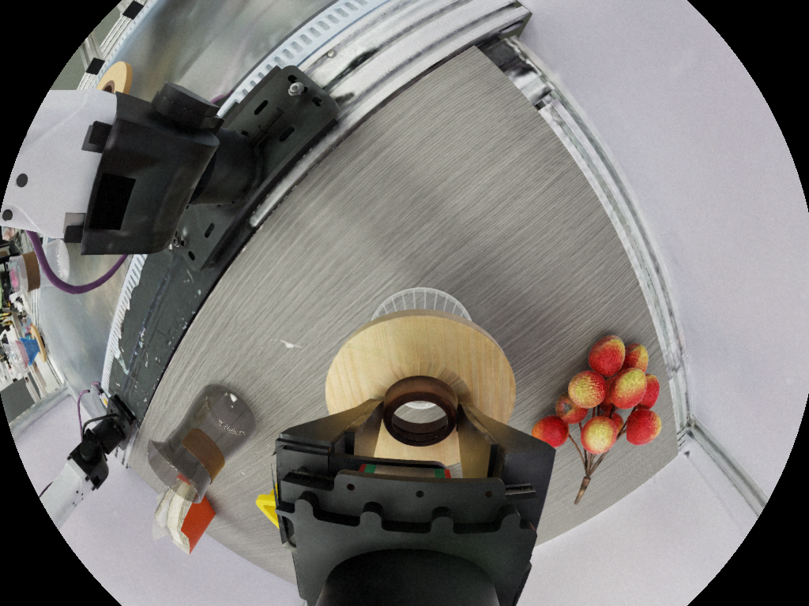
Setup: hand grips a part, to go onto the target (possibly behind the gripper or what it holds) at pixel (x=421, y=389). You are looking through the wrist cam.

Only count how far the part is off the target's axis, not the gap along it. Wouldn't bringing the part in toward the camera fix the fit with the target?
Yes
